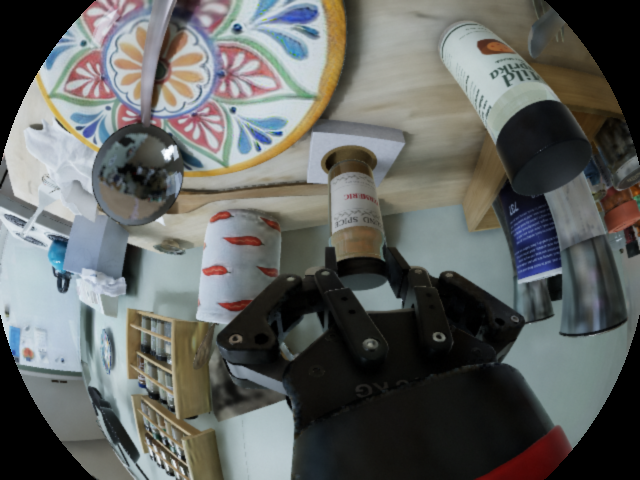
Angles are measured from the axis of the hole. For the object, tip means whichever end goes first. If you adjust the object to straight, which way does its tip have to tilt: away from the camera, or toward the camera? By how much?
Toward the camera, 11 degrees
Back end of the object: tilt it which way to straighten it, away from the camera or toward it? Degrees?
Away from the camera, 11°
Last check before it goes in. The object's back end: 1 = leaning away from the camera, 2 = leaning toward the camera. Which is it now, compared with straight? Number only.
2
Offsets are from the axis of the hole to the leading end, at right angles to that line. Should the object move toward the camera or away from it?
toward
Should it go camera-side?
Yes.
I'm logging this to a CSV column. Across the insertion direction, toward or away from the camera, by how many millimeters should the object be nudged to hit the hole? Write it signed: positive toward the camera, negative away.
9.1
